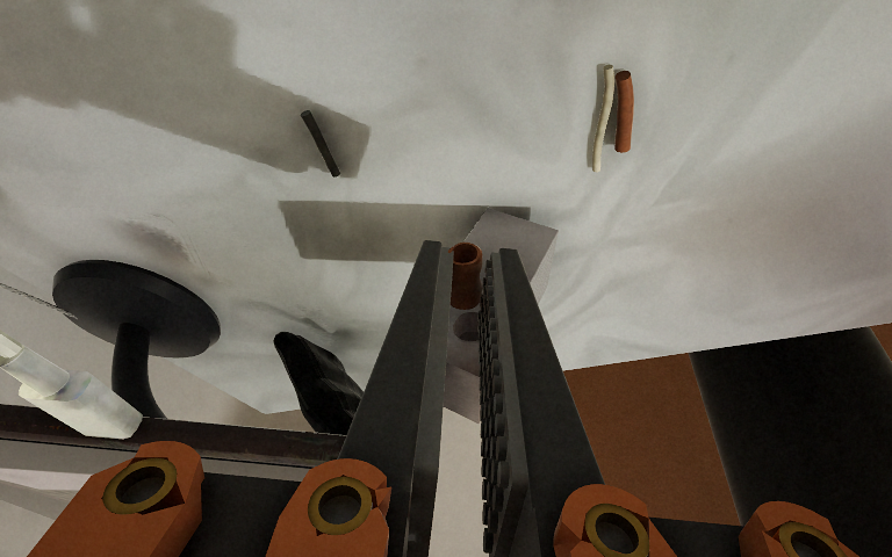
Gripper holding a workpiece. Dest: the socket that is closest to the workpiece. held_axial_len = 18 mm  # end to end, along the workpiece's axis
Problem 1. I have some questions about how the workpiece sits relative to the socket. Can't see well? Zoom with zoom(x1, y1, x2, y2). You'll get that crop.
zoom(370, 210, 550, 390)
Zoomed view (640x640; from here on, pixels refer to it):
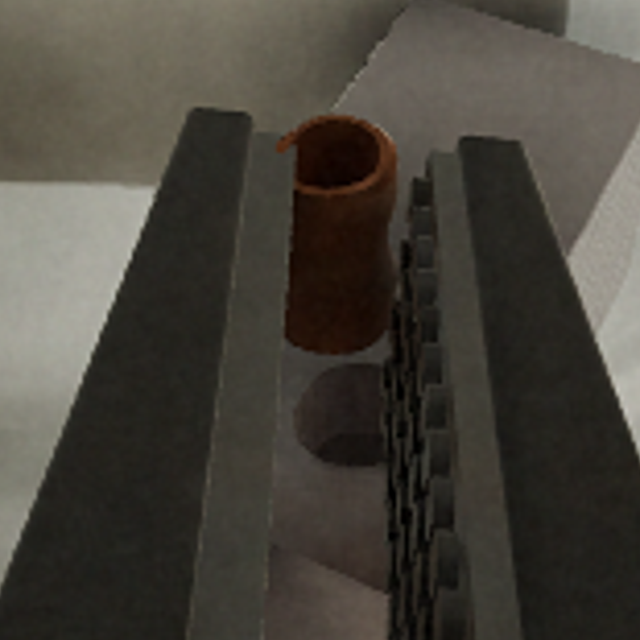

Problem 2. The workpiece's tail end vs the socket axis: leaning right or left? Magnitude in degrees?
Right, 0.1 deg
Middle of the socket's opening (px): (360, 414)
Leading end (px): (337, 318)
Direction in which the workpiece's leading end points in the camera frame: [0.04, 0.65, 0.76]

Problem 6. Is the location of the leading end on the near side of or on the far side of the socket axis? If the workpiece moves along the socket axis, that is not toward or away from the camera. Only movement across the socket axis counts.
Near side

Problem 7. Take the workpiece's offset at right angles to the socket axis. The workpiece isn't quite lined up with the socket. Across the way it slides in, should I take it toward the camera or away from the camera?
away
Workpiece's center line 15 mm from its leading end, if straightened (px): (334, 182)

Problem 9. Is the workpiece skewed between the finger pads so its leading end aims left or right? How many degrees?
Right, 6.4 deg
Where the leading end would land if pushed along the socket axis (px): (340, 433)
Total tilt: 0.9 deg
